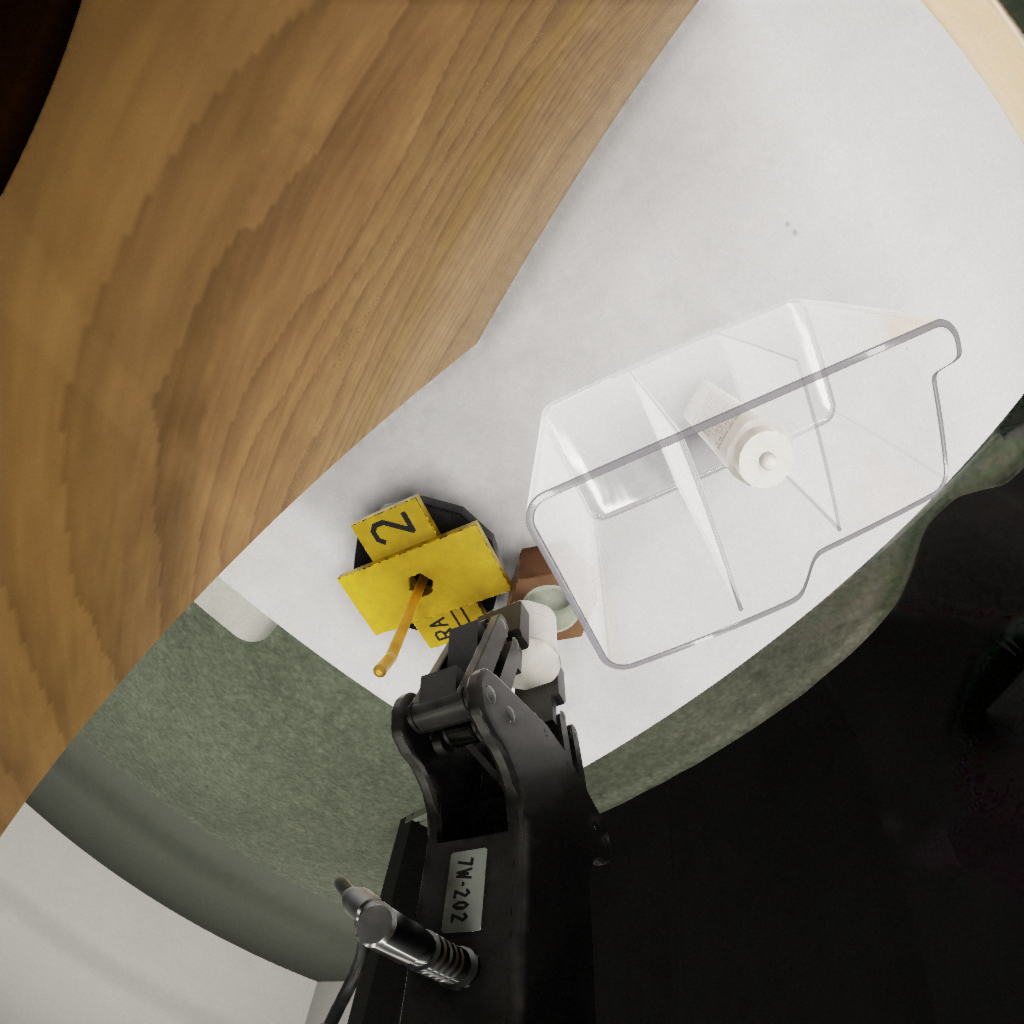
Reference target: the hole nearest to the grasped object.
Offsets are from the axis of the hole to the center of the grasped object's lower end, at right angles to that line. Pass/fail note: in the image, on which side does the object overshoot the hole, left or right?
Left
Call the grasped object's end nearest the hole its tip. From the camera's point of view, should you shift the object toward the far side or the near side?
The far side
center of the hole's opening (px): (550, 609)
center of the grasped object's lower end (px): (527, 623)
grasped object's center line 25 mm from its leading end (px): (525, 663)
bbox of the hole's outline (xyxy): [523, 587, 577, 631]
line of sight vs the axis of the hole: 36 deg
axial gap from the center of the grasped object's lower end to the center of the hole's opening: 16 mm
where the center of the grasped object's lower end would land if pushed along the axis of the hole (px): (529, 600)
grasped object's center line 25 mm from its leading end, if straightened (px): (524, 663)
